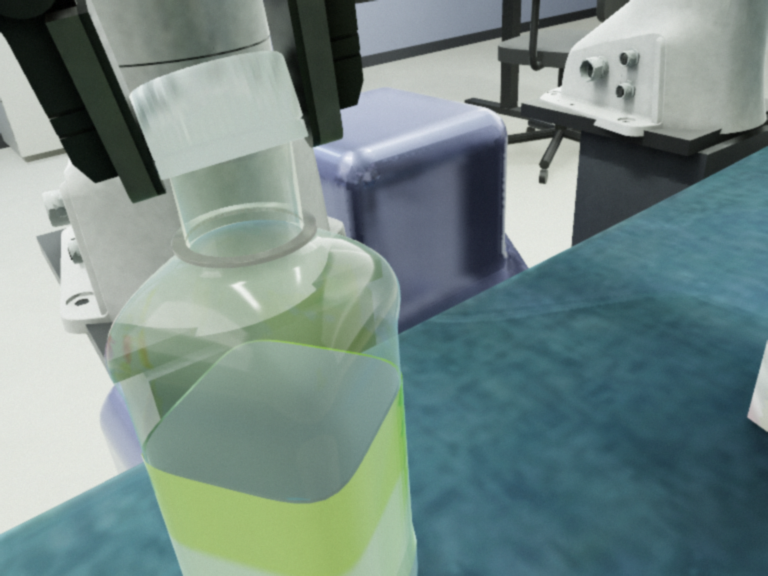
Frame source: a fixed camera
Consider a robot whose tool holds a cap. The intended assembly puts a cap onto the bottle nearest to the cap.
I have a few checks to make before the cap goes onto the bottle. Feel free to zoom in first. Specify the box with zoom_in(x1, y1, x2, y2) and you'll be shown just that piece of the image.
zoom_in(100, 40, 410, 350)
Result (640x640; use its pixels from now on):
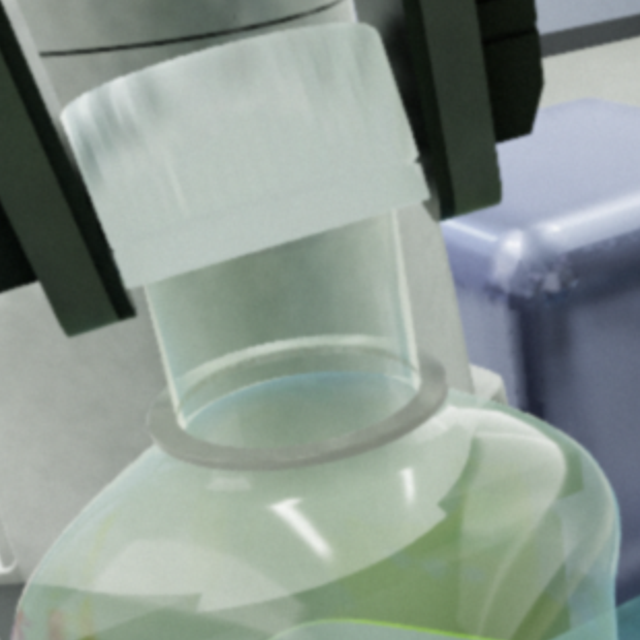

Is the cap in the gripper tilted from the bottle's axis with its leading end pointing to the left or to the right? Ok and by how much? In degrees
8° right

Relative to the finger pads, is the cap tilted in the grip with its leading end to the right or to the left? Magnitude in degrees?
0°

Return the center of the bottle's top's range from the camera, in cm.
14.6 cm

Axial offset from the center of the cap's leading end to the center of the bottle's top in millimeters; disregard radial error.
16.3 mm

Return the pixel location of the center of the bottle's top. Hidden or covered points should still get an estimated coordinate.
(299, 391)

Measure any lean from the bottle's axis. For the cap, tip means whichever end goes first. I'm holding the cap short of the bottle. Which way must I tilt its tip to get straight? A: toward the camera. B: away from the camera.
B

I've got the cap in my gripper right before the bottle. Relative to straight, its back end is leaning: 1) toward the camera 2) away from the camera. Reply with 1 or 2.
2

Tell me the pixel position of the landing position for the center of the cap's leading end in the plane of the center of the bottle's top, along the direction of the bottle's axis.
(307, 390)

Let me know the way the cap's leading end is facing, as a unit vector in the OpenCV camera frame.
[0.28, 0.93, 0.25]

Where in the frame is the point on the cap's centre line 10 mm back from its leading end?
(246, 145)
